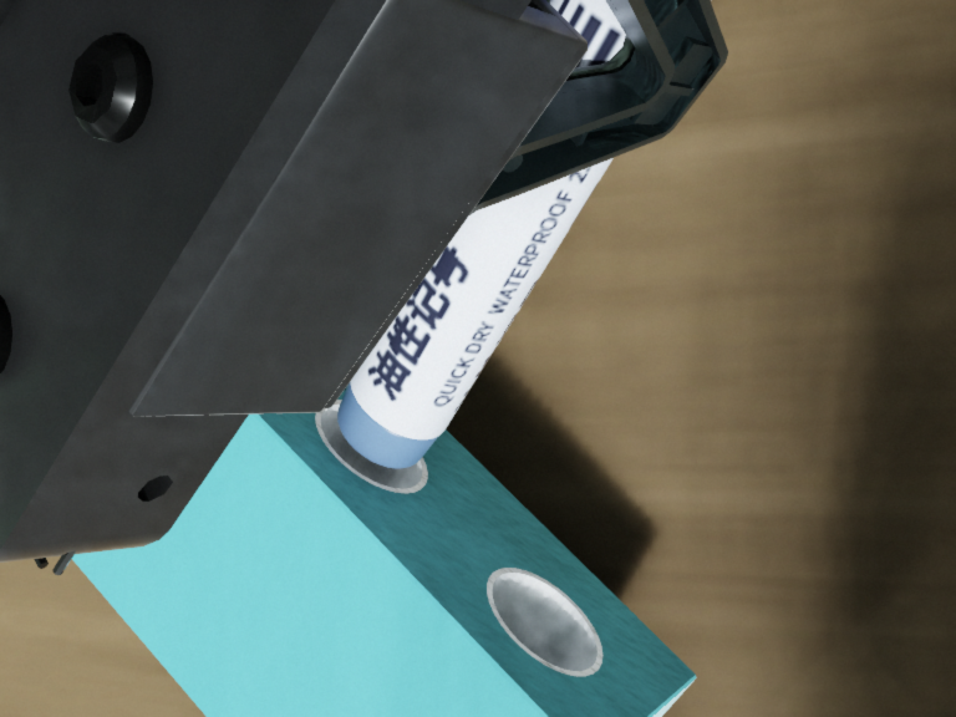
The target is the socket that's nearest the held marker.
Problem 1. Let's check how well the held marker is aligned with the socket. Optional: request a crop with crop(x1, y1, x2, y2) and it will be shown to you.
crop(240, 210, 700, 670)
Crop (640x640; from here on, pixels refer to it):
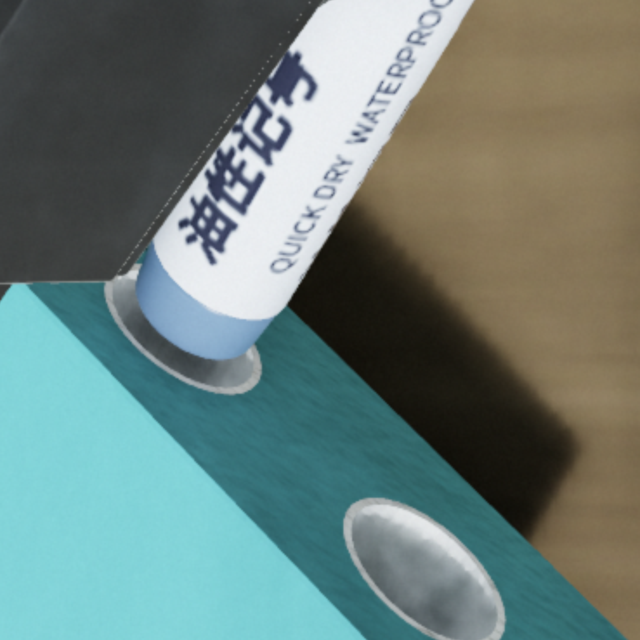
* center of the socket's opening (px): (183,327)
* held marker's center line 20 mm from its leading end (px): (265,184)
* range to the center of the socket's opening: 21.8 cm
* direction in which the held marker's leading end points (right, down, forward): [-0.42, 0.71, 0.56]
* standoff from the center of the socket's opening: 4 mm
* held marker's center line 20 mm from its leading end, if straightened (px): (283,177)
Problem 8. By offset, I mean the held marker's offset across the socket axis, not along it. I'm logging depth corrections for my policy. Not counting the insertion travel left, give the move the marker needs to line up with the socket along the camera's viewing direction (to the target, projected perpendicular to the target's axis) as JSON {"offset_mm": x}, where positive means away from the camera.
{"offset_mm": 2}
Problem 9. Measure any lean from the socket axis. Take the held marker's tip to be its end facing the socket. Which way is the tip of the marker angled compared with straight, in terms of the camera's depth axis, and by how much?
Away from the camera, 9°
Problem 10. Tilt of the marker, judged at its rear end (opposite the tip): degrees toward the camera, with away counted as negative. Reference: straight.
9°
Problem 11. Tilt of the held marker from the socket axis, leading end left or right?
right
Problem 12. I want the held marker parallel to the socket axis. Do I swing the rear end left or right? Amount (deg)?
right, 3°
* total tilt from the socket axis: 10°
